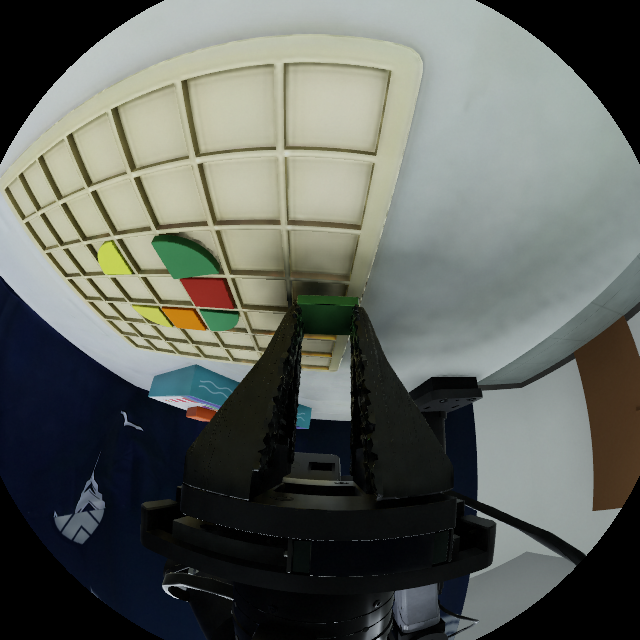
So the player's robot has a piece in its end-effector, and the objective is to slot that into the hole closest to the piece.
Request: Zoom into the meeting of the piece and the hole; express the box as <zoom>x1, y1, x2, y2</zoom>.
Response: <zoom>270, 230, 410, 370</zoom>
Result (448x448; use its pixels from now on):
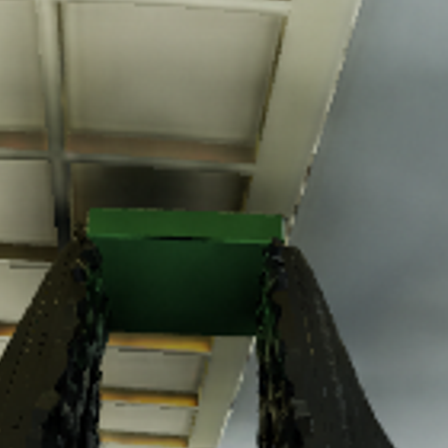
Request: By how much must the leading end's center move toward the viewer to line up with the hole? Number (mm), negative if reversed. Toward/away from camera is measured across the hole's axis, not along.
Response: -5
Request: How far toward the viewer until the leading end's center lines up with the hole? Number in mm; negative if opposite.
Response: -5
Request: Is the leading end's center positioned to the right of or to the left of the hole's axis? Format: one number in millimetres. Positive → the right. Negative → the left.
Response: +5
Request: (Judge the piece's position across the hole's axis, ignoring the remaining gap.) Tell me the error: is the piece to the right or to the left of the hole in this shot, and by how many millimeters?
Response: To the right, 5 millimeters
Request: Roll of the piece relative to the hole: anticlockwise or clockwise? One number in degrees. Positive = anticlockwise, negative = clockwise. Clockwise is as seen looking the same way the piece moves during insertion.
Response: +2
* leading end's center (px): (183, 264)
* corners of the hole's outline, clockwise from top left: (64, 160), (253, 175), (231, 276), (72, 264)
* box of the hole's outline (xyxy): [64, 160, 253, 276]
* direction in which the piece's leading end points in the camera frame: [0.05, -0.85, 0.53]
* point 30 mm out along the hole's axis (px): (141, 397)
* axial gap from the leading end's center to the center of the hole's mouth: 11 mm
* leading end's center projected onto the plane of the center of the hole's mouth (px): (186, 204)
